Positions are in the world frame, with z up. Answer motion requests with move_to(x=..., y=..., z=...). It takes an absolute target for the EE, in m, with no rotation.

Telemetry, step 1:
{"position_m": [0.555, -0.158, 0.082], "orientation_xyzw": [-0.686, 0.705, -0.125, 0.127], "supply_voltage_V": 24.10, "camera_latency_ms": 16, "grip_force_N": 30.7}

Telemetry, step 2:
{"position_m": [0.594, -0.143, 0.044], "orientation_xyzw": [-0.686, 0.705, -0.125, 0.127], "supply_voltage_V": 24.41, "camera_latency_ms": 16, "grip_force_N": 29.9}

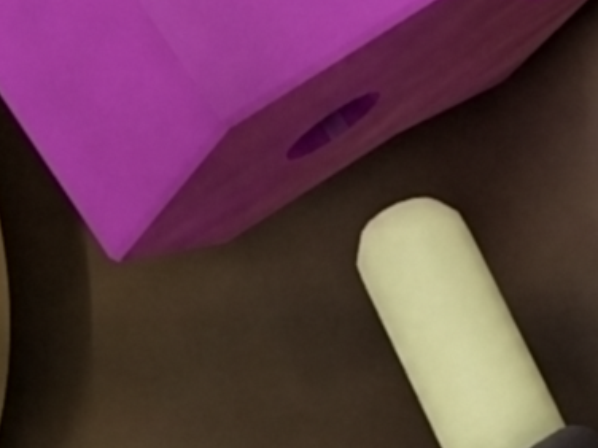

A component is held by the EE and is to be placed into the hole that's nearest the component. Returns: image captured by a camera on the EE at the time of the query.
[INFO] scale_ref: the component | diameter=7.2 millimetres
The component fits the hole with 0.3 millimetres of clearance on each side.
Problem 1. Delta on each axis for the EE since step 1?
[0.039, 0.015, -0.038]

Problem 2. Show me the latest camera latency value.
16 ms

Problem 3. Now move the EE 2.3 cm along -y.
move_to(x=0.594, y=-0.166, z=0.044)
